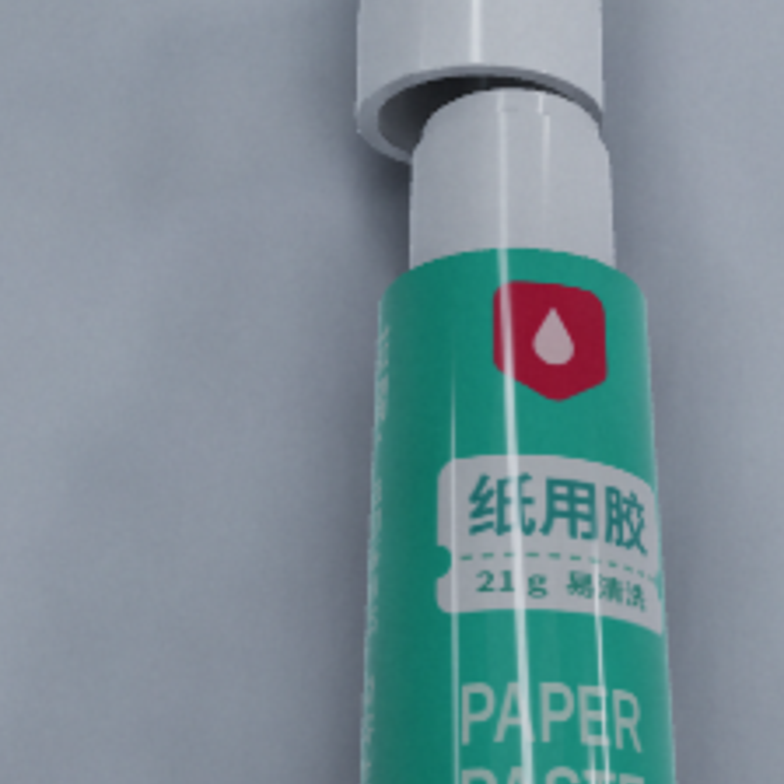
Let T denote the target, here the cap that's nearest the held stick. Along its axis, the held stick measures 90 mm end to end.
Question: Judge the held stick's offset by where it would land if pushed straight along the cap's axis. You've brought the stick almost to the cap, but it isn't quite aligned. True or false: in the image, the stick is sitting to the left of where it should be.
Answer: False
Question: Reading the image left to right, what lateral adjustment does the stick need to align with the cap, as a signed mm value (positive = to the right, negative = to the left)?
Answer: -3.1 mm
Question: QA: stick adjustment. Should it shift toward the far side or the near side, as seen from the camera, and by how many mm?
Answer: Far side, 2.0 mm
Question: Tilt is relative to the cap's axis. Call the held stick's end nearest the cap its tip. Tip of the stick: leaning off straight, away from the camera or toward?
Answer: Away
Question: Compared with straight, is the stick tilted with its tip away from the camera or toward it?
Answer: It's tilted with its tip away from the camera.
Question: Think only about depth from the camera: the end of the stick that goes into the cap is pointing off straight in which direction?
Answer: Away from the camera
